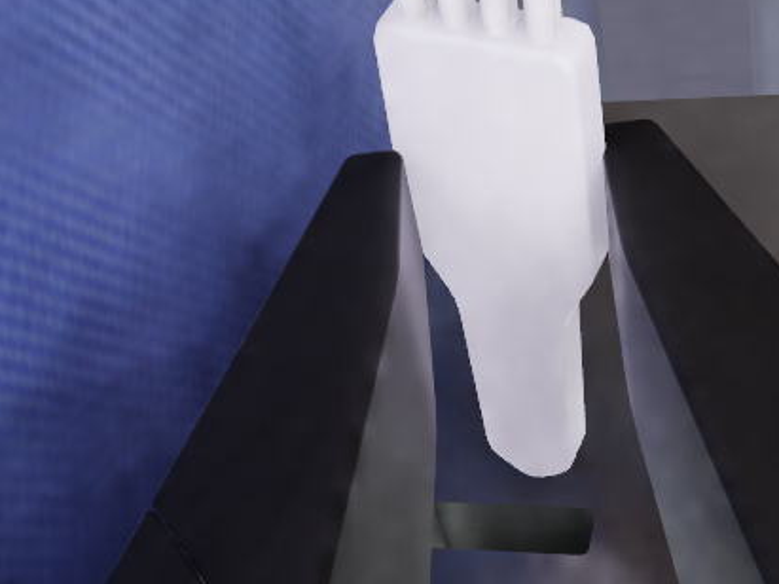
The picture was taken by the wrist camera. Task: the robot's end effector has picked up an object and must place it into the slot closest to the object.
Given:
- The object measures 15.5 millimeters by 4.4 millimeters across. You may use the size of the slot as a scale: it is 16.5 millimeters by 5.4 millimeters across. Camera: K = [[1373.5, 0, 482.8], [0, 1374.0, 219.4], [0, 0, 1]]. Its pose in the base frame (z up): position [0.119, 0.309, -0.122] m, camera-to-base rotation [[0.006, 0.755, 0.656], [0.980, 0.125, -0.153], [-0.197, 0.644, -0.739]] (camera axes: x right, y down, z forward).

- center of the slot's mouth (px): (506, 527)
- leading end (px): (539, 459)
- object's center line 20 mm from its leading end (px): (520, 315)
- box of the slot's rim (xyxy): [417, 501, 596, 555]
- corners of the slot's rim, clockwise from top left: (430, 501), (596, 508), (587, 555), (417, 547)
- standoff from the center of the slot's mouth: 9 mm
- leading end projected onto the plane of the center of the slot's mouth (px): (555, 521)

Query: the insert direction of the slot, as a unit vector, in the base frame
[0.98, 0.19, 0.00]

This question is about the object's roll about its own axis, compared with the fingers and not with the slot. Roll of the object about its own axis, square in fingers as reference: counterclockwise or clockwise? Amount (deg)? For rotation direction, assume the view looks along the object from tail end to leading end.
26° clockwise

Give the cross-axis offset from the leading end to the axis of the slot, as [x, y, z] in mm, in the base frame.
[0.9, -4.5, 1.0]

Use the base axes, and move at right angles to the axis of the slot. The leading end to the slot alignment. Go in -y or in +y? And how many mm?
5 mm -y

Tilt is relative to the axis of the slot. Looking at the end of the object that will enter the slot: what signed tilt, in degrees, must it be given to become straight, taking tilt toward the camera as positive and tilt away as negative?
7°

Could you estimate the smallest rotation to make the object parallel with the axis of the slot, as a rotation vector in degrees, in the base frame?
[1, -5, 6]

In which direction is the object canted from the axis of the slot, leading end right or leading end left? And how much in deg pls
4° left

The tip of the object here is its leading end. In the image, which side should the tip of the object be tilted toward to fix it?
Right

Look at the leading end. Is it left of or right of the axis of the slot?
right

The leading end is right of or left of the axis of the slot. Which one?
right

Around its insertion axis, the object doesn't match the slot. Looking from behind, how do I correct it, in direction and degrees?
Counter-clockwise by 12°

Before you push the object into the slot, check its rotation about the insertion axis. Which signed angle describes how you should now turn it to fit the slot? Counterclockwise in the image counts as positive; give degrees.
+12°
